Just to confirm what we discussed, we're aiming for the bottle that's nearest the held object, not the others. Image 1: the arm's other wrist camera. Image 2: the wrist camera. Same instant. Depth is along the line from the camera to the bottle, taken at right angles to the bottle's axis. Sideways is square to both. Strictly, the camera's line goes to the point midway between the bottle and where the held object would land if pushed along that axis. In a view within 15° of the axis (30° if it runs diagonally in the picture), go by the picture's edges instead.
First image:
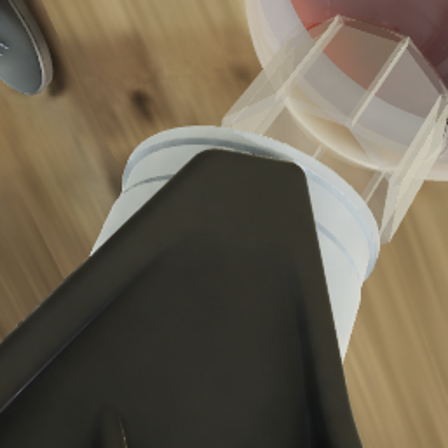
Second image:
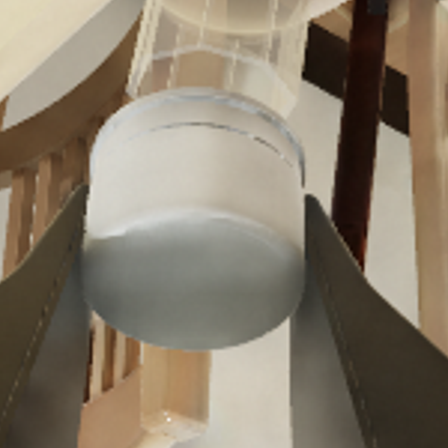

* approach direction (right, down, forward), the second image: [0.17, -0.87, 0.45]
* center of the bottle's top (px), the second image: (210, 97)
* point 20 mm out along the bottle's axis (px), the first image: (232, 281)
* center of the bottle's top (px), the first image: (303, 179)

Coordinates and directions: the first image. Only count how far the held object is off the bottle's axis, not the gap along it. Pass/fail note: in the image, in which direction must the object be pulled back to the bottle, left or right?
Right

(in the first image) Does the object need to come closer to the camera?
No.

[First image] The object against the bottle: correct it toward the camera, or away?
away

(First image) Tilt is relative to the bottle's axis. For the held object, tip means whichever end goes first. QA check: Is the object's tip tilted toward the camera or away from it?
The tip is tilted 9.4° toward the camera.

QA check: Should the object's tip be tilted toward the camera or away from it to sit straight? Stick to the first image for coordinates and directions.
The tip should be tilted 9.4° away from the camera.
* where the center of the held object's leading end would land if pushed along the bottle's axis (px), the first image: (287, 162)
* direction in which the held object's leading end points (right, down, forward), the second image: [0.05, -0.74, 0.67]
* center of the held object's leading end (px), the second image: (197, 166)
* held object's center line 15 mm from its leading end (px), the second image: (194, 243)
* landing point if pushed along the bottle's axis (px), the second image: (208, 108)
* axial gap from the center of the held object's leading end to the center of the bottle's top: 10.3 mm
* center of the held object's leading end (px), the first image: (251, 210)

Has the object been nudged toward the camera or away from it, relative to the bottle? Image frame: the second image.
Away from it

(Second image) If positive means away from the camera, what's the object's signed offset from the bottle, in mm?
+3.2 mm
